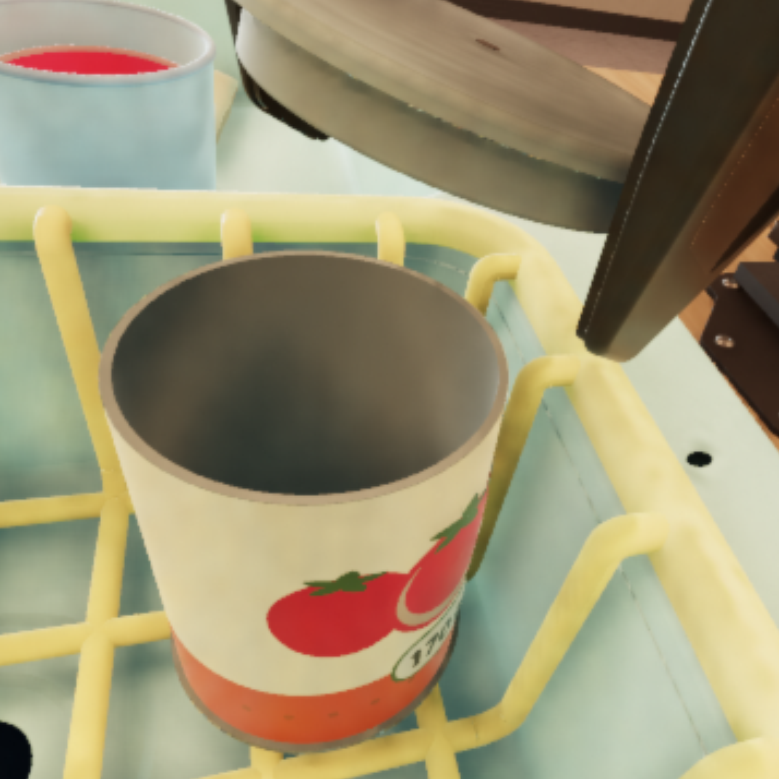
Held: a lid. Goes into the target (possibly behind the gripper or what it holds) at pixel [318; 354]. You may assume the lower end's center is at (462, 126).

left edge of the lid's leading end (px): (239, 40)
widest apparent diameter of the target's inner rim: 386 px
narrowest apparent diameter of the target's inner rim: 239 px
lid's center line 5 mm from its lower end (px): (480, 74)
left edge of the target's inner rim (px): (118, 338)
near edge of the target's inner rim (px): (293, 498)
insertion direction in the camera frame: [-0.18, 0.73, 0.66]
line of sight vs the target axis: 50.7 degrees
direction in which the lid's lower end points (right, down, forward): [-0.38, 0.76, 0.53]
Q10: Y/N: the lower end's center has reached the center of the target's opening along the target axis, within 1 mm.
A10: no
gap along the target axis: 27 mm
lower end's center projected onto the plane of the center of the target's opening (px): (431, 344)
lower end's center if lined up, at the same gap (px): (318, 121)
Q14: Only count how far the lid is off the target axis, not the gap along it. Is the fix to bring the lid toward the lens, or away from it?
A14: Toward the lens, 4 mm.
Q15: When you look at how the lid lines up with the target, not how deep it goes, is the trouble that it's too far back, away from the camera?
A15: Yes
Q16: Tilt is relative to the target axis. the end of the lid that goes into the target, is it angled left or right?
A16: left
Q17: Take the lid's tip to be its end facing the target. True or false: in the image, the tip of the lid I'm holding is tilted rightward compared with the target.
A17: False
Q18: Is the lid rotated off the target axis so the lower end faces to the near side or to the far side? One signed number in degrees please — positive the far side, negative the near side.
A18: -5.8
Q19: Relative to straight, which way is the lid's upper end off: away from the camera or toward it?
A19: Its upper end is off away from the camera.
